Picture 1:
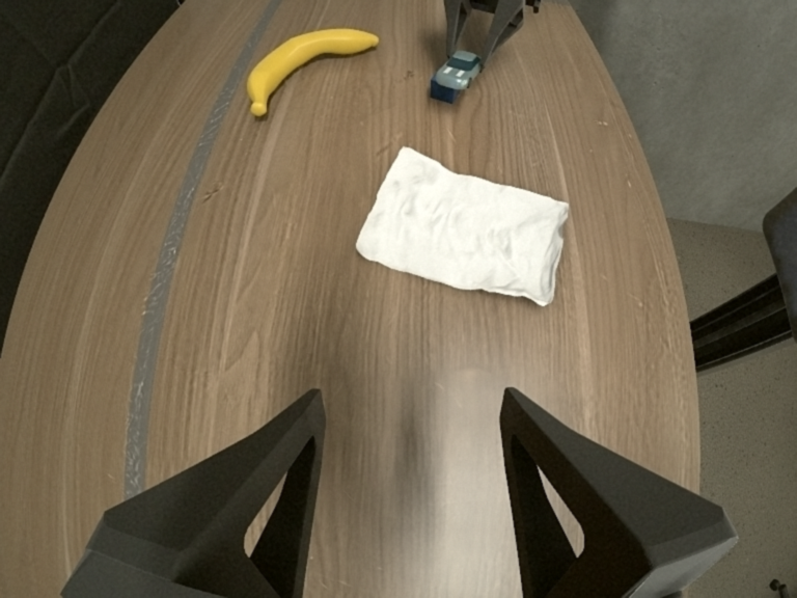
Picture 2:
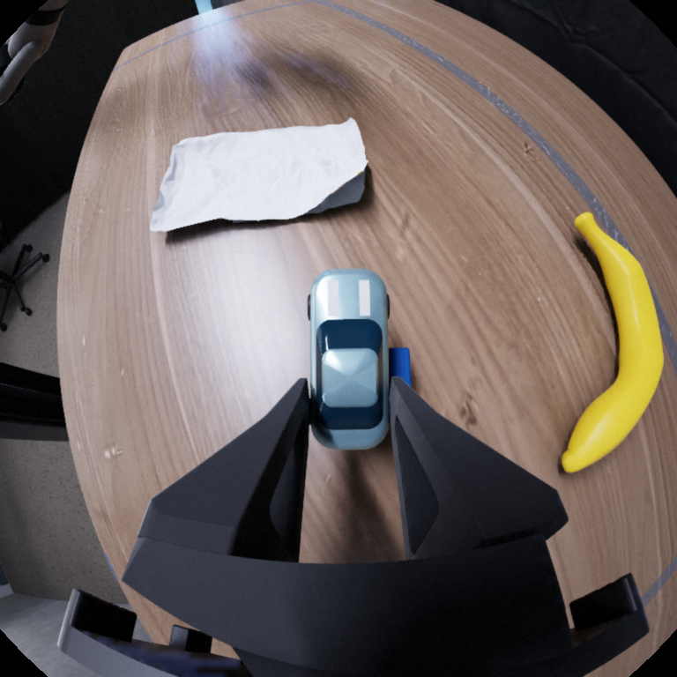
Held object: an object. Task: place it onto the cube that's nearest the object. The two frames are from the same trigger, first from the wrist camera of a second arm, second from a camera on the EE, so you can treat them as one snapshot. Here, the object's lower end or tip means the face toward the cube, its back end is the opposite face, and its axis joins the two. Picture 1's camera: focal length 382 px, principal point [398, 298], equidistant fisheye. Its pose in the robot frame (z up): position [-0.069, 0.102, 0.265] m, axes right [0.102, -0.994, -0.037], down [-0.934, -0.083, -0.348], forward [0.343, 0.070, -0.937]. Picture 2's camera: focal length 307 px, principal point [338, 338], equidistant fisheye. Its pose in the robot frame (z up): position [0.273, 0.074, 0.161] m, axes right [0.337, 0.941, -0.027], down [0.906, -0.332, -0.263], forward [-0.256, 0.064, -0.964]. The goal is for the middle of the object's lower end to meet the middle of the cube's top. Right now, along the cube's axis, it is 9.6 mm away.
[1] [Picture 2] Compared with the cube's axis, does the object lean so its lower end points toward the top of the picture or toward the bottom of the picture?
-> up
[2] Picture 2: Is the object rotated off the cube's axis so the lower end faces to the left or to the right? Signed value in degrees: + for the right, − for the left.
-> -0.9
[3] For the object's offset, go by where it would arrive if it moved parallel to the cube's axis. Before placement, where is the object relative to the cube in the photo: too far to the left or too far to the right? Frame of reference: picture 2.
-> It's too far to the left.
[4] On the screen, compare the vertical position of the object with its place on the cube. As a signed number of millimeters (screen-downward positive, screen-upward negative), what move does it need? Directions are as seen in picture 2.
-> +5.4 mm
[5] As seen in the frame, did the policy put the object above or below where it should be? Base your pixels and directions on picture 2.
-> Above
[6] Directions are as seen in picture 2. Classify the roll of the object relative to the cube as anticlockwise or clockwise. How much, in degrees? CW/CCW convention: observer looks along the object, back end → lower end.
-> clockwise, 0.6°
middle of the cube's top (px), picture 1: [446, 76]
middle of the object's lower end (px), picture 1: [460, 75]
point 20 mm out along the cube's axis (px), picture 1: [447, 60]
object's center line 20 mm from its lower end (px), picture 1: [462, 57]
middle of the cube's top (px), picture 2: [383, 375]
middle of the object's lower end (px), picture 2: [348, 359]
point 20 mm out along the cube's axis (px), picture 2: [389, 367]
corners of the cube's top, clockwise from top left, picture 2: [353, 347], [410, 346], [413, 402], [355, 405]
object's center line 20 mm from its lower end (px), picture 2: [350, 358]
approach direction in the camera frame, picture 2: [0.03, 0.26, 0.96]
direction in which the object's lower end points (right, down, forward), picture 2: [0.01, 0.09, 1.00]
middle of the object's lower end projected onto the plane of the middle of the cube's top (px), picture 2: [348, 363]
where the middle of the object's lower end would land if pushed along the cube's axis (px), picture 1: [459, 83]
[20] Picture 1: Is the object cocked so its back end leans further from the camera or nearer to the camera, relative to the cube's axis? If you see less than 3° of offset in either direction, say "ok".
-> further
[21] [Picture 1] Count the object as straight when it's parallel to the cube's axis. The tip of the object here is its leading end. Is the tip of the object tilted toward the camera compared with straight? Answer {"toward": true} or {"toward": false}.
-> {"toward": true}
